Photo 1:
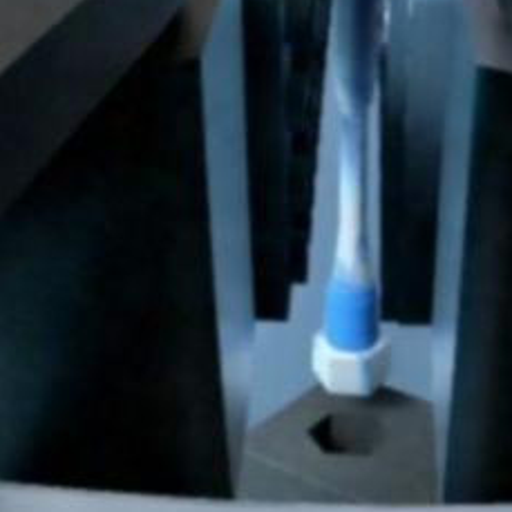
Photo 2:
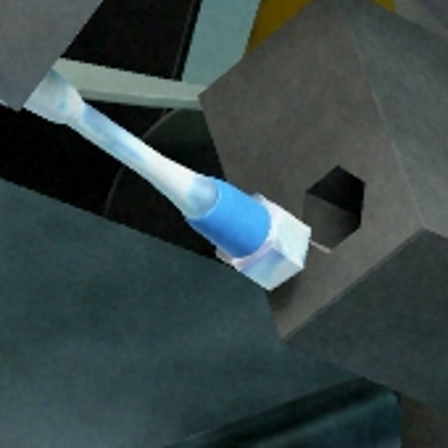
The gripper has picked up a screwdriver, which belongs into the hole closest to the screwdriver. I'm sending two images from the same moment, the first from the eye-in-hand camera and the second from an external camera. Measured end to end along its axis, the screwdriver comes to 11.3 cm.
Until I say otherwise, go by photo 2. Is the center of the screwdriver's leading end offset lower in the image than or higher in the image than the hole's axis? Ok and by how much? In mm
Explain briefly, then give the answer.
Leading end at (279, 252), hole at (332, 209)
Gap along the axis ≈ 4.3 mm
Pushed straight in, it lands at (304, 264)
Its miss has a component of 61.5 px down in the image
Scale that way ≈ 8.93 px/mm
Offset = 61.5 / 8.93 = 6.9 mm
Answer: Lower, 6.9 mm
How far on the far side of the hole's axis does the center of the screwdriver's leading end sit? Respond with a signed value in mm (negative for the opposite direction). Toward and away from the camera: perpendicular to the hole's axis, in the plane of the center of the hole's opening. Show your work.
Photo 2: leading end at (279, 252), hole at (332, 209)
Photo 1: leading end at (351, 374), hole at (349, 433)
Let g be the gap along the axis, d the offset away from photo 2's camera, and s the offset downward in photo 2
s ≈ 6.9 mm
In photo 2 it looks 3.3 mm out along the axis: 0.72 g + 0.7 d - 0.01 s = 3.3
In photo 1 it looks 0.2 mm across the axis (right is positive): 1.0 d - 0.03 s = 0.2
Solving: g = 4.3 mm, d = 0.4 mm
Answer: 0.4
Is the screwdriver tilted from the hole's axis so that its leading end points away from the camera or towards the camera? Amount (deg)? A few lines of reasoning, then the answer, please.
If it were straight, the screwdriver would be seen about 46° from end-on
It's seen about 46° from end-on
Its tail end leans 46 - 46 = 0°
Answer: 0 degrees
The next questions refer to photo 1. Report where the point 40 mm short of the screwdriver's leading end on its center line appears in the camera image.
(355, 80)
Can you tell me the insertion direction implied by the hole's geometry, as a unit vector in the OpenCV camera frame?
[-0.03, 0.98, 0.21]
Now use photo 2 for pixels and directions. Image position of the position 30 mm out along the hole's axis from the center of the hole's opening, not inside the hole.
(150, 125)
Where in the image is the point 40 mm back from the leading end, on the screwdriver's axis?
(52, 97)
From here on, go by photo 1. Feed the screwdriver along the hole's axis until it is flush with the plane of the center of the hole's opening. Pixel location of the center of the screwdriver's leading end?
(351, 403)
